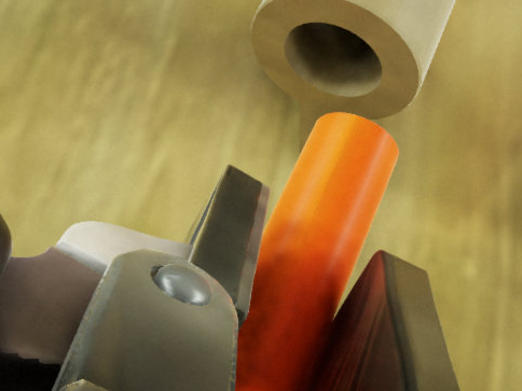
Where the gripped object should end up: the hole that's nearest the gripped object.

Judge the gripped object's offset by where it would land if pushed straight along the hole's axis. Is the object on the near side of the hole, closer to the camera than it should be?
No
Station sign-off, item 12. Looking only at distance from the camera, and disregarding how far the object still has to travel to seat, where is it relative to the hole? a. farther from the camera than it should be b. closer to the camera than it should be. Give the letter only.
a
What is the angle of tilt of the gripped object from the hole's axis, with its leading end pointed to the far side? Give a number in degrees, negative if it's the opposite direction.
-4
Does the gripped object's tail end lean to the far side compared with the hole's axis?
Yes
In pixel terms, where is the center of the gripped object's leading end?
(356, 139)
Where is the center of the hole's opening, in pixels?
(332, 60)
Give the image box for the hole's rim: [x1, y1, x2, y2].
[283, 22, 382, 96]
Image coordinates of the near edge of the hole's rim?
(345, 28)
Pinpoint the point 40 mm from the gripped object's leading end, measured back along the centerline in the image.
(255, 371)
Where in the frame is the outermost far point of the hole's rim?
(320, 89)
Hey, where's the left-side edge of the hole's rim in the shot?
(284, 39)
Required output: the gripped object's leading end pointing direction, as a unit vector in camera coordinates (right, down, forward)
[0.42, -0.77, 0.49]
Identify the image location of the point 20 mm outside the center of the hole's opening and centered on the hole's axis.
(286, 153)
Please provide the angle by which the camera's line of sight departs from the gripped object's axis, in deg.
59 degrees
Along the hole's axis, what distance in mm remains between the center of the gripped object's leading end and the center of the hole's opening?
10.8 mm
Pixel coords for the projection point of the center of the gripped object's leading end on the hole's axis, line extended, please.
(308, 108)
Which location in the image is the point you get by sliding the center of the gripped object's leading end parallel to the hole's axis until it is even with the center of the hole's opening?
(378, 90)
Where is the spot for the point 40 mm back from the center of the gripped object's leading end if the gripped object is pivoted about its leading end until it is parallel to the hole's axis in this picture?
(257, 366)
